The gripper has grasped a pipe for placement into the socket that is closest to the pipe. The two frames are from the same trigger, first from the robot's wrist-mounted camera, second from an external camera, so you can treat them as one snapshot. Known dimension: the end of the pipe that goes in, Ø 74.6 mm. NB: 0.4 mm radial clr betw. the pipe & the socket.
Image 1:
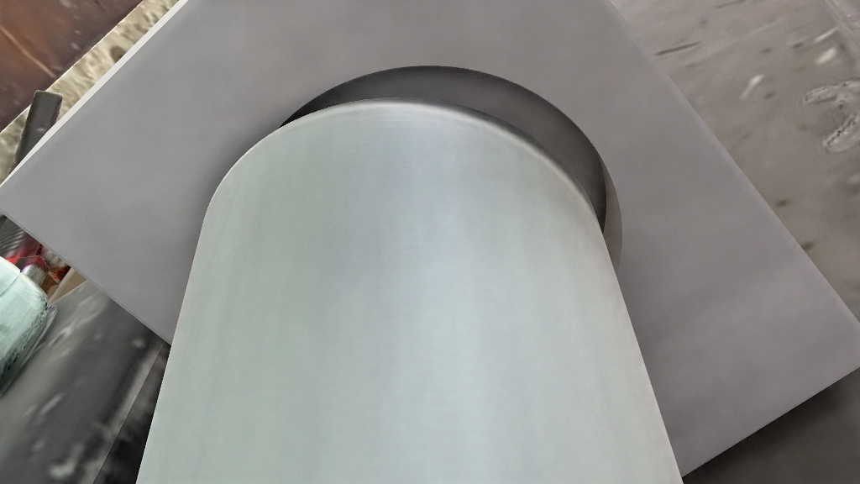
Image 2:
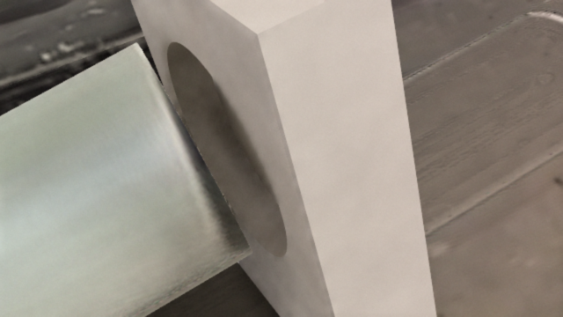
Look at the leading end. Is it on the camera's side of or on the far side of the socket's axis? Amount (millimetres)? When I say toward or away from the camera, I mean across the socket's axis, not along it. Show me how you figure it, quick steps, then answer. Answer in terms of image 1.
Image 1: leading end at [402, 272], socket at [429, 254]
Image 2: leading end at [196, 147], socket at [224, 152]
Let g be the gap along the axis, d the offset away from image 1's camera, and s the offset to the right in image 1
s ≈ -5.2 mm
In image 1 it looks 2.9 mm out along the axis: 0.49 g + 0.87 d + 0.03 s = 2.9
In image 2 it looks 6.9 mm out along the axis: 0.98 g + 0.2 d - 0.05 s = 6.9
Solving: g = 6.8 mm, d = -0.3 mm
Answer: Camera's side, 0.3 mm
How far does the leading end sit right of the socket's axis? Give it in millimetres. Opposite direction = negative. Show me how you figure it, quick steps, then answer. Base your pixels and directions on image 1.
Leading end at [402, 272], socket at [429, 254]
Gap along the axis ≈ 6.9 mm
Pushed straight in, it lands at [402, 253]
Its miss has a component of 27.0 px left
Scale that way ≈ 5.18 px/mm
Offset = 27.0 / 5.18 = 5.2 mm
Answer: -5.2
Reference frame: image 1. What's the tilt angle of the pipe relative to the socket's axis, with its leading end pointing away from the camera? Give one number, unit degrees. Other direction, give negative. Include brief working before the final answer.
If it were straight, the pipe would be seen about 31° from end-on
It's seen about 39° from end-on
Its tail end leans 39 - 31 = 8° away from the camera, so its leading end points towards the camera
Answer: -8
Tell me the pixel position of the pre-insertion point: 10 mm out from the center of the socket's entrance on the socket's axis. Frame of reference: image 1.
[431, 281]
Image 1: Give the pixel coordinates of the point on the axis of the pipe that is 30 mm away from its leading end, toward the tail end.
[406, 391]
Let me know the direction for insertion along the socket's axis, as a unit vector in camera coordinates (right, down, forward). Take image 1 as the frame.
[-0.04, -0.48, 0.88]
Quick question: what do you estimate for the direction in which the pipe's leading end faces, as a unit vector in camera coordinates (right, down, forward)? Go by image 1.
[-0.04, -0.61, 0.79]
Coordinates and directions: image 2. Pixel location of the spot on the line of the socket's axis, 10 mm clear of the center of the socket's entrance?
[196, 166]
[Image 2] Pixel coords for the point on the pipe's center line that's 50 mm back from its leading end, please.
[53, 228]
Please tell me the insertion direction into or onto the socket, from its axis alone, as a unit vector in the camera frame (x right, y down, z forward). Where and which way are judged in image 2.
[0.85, -0.46, 0.27]
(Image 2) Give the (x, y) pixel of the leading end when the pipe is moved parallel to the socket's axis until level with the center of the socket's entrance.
[216, 138]
